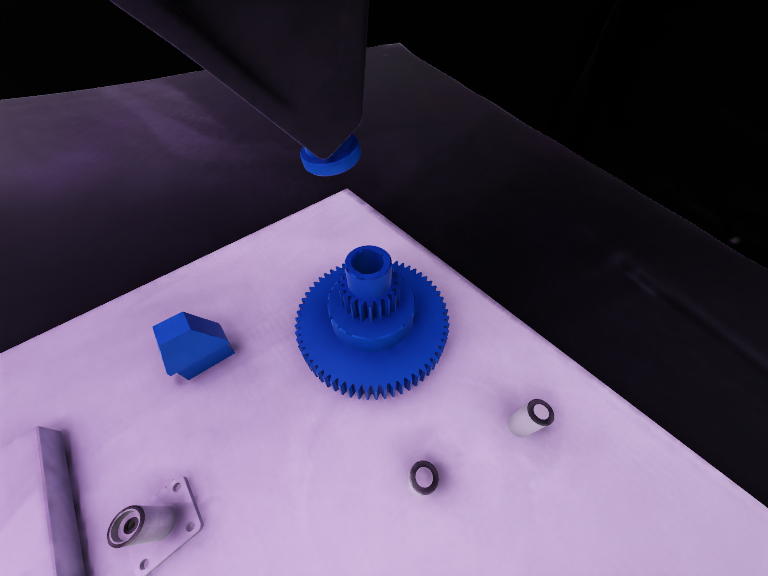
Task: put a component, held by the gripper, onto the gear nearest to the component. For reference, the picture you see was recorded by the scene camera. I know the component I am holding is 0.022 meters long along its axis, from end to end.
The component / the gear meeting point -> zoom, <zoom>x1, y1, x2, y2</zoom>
<zoom>240, 120, 480, 360</zoom>
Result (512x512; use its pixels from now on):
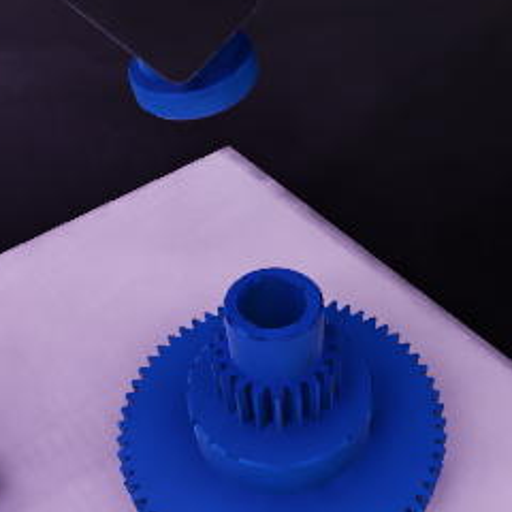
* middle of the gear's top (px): (273, 300)
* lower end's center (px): (197, 83)
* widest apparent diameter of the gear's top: 102 px
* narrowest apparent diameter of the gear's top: 75 px
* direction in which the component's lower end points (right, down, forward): [0.13, 0.56, 0.82]
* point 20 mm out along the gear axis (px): (265, 192)
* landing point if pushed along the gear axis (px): (226, 273)

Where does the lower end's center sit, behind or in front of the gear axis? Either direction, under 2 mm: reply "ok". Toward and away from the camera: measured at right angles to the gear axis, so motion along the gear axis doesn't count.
behind

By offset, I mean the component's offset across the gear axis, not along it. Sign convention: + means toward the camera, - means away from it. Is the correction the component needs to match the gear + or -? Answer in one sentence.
The correction is +.

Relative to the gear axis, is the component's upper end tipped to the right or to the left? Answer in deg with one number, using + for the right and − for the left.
-8

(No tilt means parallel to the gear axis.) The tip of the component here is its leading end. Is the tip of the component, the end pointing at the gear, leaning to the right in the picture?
Yes
